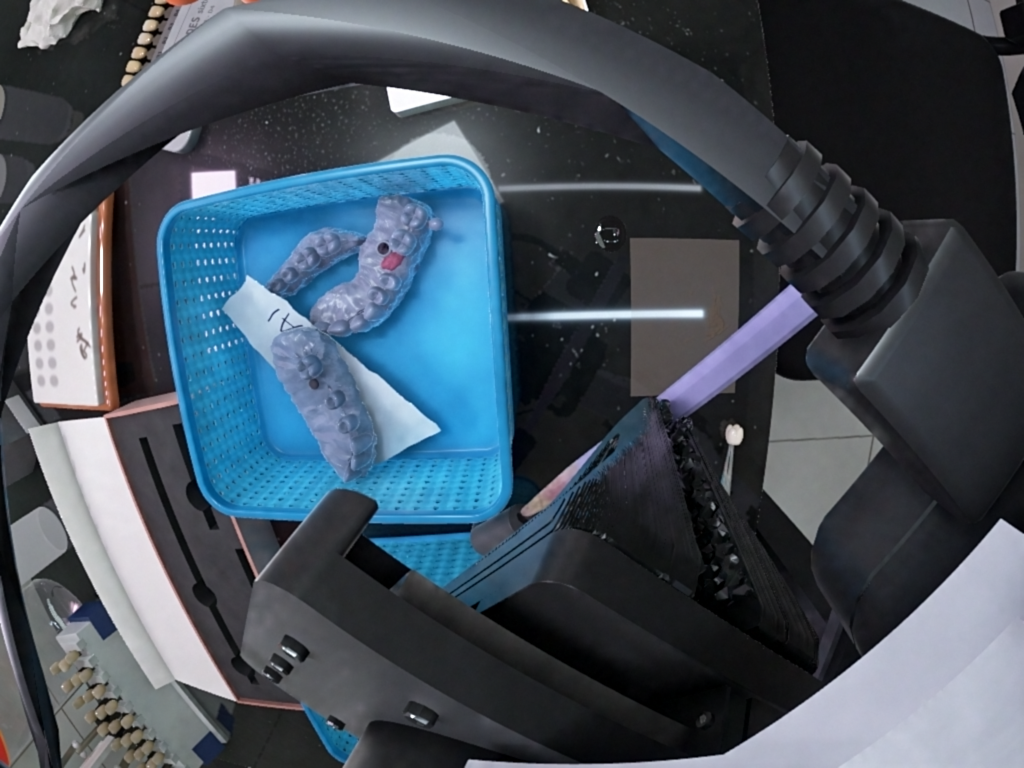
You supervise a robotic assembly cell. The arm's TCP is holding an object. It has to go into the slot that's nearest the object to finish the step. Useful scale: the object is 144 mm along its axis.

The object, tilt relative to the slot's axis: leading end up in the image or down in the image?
down

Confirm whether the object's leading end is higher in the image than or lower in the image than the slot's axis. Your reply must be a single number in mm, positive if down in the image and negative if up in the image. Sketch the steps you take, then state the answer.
Leading end at (523,514), slot at (523,520)
Gap along the axis ≈ 0.5 mm
Pushed straight in, it lands at (522,515)
Its miss has a component of 5.6 px up in the image
Scale that way ≈ 2.52 px/mm
Offset = 5.6 / 2.52 = 2.2 mm
So: -2.2

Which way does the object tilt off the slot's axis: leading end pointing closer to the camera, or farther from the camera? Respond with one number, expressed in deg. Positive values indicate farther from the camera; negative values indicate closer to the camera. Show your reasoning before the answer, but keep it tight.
Leading end at (523,514)
50 mm back along its center line: (594,464)
If it were straight, that would be at (610,466)
The difference has a component of 12.1 px closer to the camera
At about 1.97 px/mm, that's 12.1 / 1.97 = 6.1 mm
Its rear end leans asin(6.1 / 50) = 7° that way, so its leading end points farther from the camera
So: 7

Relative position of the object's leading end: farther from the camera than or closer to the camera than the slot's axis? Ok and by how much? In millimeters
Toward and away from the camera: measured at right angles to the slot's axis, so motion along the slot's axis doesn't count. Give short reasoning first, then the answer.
Leading end at (523,514), slot at (523,520)
Gap along the axis ≈ 0.5 mm
Pushed straight in, it lands at (522,515)
Its miss has a component of 1.5 px farther from the camera
Scale that way ≈ 1.94 px/mm
Offset = 1.5 / 1.94 = 0.8 mm
So: 0.8 mm farther

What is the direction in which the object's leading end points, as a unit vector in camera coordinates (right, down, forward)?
[-0.44, 0.51, 0.74]

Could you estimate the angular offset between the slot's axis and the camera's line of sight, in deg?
40
